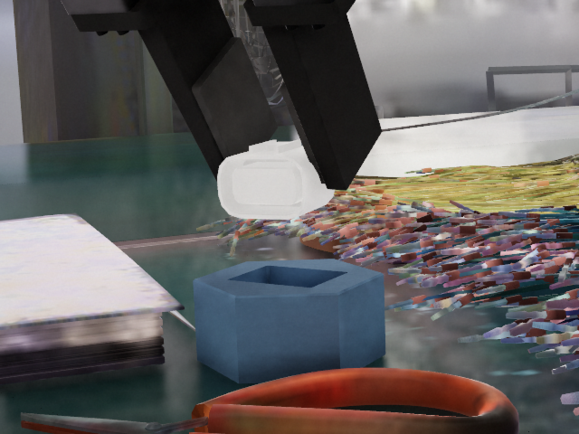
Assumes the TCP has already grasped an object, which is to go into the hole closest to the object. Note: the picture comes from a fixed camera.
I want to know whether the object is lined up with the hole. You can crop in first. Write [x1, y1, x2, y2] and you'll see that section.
[150, 90, 380, 320]
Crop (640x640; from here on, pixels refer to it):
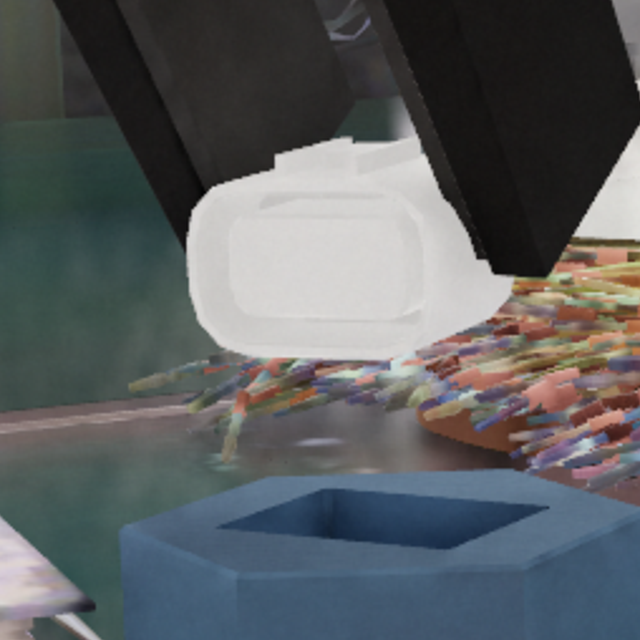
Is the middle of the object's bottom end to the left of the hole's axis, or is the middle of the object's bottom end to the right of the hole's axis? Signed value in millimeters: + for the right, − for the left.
-2
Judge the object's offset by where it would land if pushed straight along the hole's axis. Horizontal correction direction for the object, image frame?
right
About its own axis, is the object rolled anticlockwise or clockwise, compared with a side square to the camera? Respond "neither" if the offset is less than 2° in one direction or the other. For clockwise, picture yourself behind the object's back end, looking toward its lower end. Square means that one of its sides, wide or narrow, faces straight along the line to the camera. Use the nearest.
Clockwise
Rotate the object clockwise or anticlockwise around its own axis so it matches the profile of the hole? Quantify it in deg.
7° clockwise
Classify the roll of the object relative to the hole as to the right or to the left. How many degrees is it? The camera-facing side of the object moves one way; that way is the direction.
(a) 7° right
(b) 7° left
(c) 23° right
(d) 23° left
a
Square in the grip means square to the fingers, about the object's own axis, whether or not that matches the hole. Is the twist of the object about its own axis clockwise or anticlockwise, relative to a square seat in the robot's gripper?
Anticlockwise
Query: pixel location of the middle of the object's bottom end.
(358, 340)
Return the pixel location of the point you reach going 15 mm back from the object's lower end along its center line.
(351, 206)
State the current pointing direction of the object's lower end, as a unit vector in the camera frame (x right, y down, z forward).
[0.05, 0.98, 0.17]
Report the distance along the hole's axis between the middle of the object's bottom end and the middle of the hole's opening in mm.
20 mm
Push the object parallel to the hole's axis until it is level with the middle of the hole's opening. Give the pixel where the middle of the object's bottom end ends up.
(365, 520)
